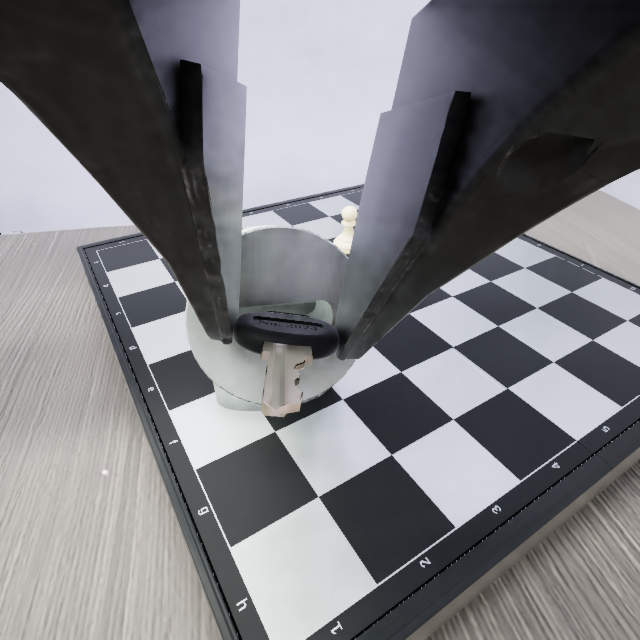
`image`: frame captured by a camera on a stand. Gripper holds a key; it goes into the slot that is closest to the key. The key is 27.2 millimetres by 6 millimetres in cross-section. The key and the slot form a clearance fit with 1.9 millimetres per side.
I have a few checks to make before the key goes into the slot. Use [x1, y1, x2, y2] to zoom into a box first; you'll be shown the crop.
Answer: [180, 240, 450, 510]
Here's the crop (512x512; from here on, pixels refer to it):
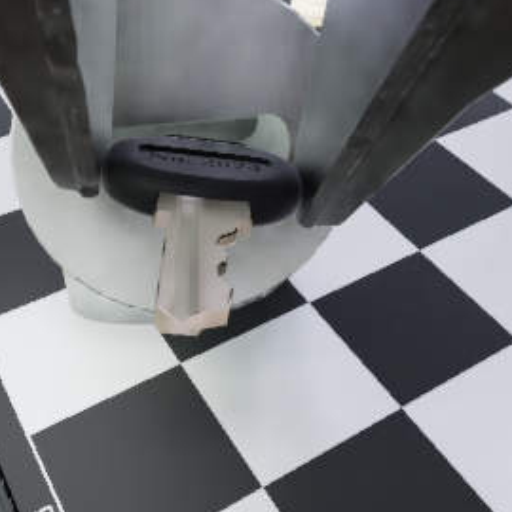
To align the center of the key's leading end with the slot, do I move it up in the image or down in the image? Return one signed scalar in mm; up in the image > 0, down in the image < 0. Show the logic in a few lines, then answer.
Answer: Leading end at (203, 156), slot at (191, 151)
Gap along the axis ≈ 1.7 mm
Pushed straight in, it lands at (201, 153)
Its miss has a component of 2.5 px down in the image
Scale that way ≈ 6.35 px/mm
Offset = 2.5 / 6.35 = 0.4 mm
Answer: 0.4
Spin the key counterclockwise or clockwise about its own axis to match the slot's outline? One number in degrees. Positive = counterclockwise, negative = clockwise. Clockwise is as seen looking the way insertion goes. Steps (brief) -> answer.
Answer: Across its leading end, its midline runs from (148, 149) to (257, 162)
Matched to the slot, that would run from (147, 160) to (257, 151)
So it's rolled about 11° clockwise
Answer: 11
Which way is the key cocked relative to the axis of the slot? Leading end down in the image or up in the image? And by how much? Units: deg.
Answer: down, 1°
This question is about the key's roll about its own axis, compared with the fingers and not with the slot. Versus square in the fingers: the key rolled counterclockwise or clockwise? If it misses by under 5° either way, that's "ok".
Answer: ok
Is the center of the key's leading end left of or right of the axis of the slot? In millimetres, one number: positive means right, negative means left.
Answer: 1.6
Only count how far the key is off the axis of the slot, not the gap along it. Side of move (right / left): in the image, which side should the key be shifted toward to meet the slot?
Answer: Left
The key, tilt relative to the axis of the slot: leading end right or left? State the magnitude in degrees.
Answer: right, 7°
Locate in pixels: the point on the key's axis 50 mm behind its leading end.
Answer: (201, 266)
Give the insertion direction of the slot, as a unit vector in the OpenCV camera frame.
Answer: [-0.20, -0.21, 0.96]
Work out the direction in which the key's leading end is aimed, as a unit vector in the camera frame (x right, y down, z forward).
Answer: [-0.07, -0.20, 0.98]
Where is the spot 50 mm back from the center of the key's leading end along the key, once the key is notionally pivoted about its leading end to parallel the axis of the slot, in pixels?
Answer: (270, 270)
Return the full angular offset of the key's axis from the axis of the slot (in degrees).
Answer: 7°
